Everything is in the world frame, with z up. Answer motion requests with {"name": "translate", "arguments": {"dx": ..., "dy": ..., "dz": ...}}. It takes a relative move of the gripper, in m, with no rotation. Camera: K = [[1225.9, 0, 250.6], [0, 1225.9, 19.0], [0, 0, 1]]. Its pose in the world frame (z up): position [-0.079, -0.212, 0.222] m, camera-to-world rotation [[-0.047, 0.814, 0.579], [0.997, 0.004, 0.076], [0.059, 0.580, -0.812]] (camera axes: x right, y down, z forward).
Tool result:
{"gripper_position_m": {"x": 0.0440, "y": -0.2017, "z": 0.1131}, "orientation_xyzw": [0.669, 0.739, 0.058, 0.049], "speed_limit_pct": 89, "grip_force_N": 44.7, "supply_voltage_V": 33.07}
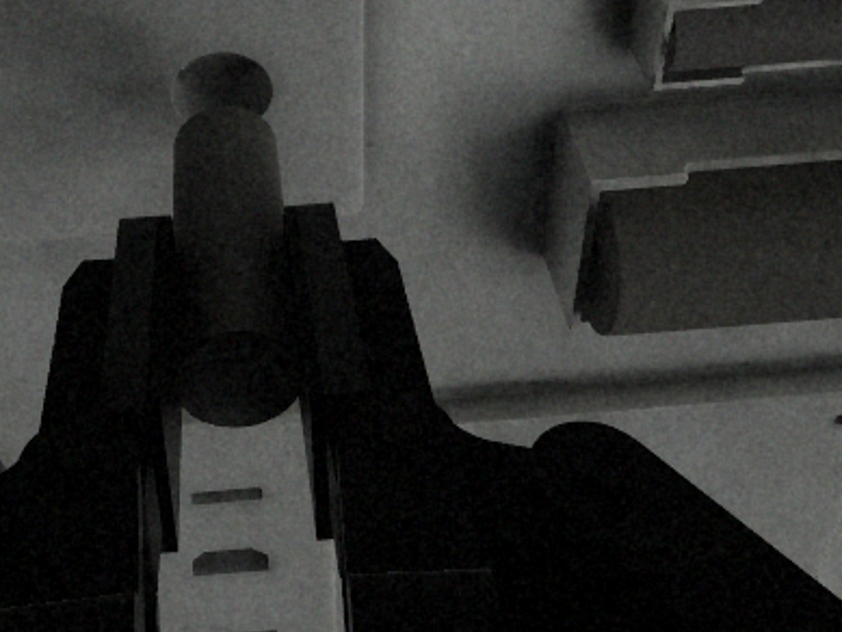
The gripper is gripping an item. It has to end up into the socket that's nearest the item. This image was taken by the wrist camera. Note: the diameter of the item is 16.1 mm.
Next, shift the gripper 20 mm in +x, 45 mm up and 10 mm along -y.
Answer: {"name": "translate", "arguments": {"dx": 0.0200, "dy": -0.0100, "dz": 0.0450}}

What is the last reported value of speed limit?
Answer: 89%

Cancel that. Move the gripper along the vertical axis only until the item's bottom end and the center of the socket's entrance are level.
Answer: {"name": "translate", "arguments": {"dx": 0.0000, "dy": 0.0000, "dz": -0.0156}}
